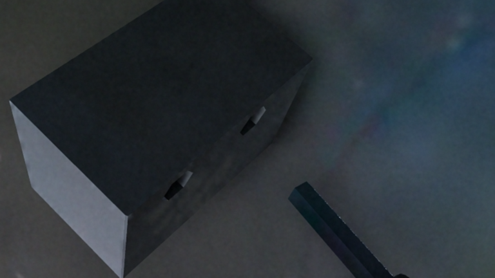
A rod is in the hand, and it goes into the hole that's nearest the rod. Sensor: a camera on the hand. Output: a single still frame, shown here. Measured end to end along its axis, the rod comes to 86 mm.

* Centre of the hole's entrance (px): x=253, y=121
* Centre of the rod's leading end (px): x=299, y=192
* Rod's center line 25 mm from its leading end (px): x=360, y=261
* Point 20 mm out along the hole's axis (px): x=307, y=169
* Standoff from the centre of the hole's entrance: 22 mm
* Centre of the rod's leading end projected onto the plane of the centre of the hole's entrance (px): x=240, y=138
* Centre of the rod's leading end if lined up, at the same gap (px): x=313, y=175
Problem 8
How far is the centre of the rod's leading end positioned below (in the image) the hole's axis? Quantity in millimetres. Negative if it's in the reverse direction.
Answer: 6
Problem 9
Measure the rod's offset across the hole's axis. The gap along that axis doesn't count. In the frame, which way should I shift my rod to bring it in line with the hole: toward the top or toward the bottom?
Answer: top
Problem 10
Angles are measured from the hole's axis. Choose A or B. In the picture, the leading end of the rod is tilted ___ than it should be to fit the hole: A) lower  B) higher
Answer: B
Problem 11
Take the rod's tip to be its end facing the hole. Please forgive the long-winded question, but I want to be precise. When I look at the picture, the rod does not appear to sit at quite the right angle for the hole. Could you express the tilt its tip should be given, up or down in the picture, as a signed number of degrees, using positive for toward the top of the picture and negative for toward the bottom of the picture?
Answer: -5.6°
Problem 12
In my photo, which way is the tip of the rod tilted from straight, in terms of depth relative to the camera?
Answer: Away from the camera
